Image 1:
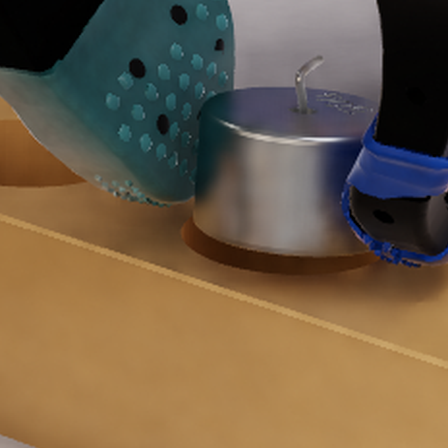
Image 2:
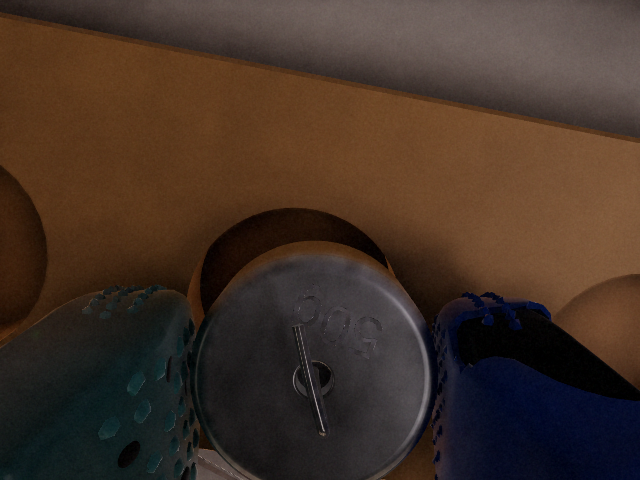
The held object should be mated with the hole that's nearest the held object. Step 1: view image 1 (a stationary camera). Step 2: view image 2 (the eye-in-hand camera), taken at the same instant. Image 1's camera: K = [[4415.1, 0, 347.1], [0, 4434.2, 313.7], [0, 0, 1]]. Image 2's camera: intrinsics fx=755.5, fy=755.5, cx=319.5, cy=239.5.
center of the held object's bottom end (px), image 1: [294, 229]
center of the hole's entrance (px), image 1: [286, 236]
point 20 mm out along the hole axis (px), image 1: [294, 80]
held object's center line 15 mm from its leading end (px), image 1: [303, 109]
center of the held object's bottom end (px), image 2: [314, 344]
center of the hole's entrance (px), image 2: [294, 314]
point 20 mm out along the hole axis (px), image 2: [291, 374]
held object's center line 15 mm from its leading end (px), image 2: [313, 380]
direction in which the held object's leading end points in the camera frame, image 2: [0.00, -0.10, 1.00]
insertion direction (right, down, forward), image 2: [-0.02, -0.18, 0.98]
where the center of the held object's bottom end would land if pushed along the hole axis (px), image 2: [314, 338]
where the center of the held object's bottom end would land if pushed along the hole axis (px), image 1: [293, 247]
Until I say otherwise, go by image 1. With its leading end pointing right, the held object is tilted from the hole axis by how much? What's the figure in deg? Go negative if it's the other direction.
-1
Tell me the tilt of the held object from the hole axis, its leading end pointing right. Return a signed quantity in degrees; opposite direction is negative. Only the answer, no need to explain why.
-1
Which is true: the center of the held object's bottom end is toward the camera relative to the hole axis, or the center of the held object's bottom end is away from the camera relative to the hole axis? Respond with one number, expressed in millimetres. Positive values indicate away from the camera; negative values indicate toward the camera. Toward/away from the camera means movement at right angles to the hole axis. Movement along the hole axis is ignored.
-4
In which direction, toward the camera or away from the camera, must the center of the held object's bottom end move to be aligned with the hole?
away
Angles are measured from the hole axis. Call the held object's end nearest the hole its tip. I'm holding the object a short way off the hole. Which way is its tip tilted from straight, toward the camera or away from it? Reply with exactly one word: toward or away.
toward
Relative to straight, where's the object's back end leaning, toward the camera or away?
It's leaning away from the camera.
